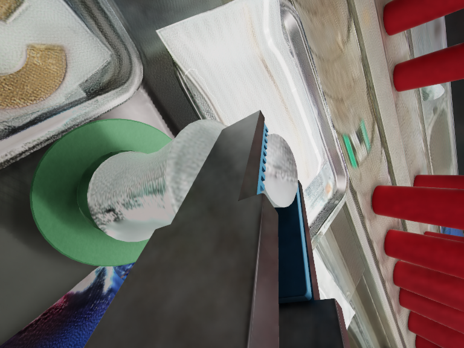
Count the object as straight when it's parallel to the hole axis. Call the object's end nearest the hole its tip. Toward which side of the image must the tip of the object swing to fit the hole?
Right
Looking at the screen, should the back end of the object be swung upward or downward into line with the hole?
downward
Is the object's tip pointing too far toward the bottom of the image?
Yes
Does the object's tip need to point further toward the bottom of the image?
No
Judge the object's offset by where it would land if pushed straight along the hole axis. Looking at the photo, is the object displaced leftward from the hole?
No
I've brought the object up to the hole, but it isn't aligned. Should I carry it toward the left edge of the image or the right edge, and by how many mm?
The left edge, 1.3 mm
